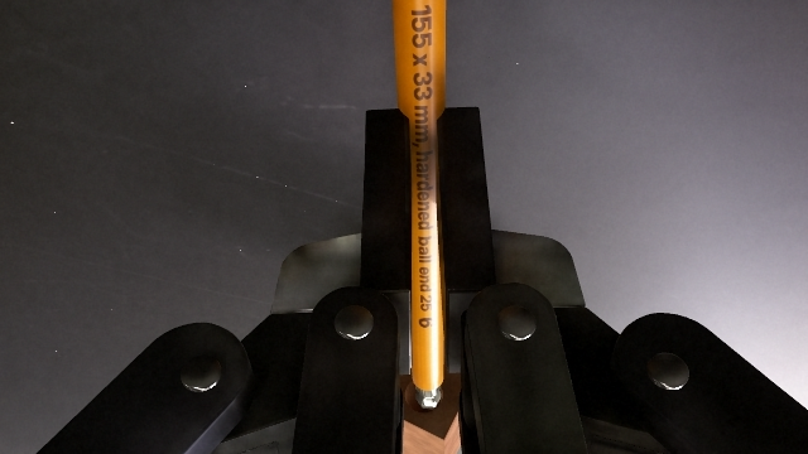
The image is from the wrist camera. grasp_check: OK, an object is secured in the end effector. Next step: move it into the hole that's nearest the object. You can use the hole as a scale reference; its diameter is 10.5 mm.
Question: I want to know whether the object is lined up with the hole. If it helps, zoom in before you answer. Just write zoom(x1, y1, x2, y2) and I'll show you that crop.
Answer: zoom(370, 304, 520, 454)
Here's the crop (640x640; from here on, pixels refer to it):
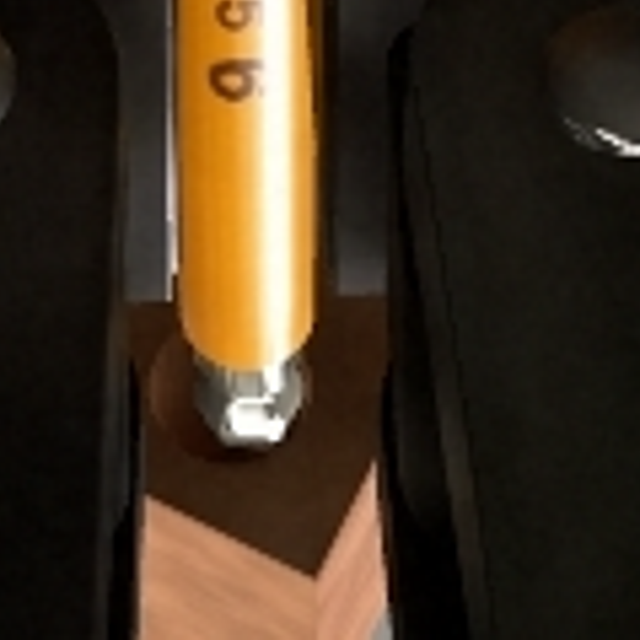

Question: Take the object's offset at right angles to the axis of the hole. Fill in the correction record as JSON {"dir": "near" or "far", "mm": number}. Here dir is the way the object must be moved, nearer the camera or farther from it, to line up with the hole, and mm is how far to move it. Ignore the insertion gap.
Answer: {"dir": "far", "mm": 7.8}

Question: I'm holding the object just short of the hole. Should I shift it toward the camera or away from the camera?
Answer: I should shift it away from the camera.

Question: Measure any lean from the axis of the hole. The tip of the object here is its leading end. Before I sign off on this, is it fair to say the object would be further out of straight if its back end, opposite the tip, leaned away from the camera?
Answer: Yes

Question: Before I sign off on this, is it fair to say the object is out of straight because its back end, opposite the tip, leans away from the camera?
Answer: Yes

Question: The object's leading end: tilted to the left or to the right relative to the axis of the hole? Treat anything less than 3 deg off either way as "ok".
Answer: ok
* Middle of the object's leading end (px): [249, 408]
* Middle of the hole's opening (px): [229, 386]
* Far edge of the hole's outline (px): [225, 309]
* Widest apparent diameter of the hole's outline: 162 px
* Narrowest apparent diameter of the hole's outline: 153 px
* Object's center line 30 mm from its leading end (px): [244, 143]
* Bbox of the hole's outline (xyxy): [149, 310, 310, 464]
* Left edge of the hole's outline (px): [149, 391]
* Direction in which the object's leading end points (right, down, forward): [0.03, 0.63, 0.78]

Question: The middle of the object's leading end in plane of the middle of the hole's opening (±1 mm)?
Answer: No
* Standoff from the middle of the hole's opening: 17.2 mm
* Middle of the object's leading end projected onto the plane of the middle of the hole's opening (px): [254, 501]
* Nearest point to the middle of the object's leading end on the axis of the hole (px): [223, 287]
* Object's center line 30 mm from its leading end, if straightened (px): [238, 210]
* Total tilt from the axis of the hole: 7 deg
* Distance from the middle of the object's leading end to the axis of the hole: 7.8 mm
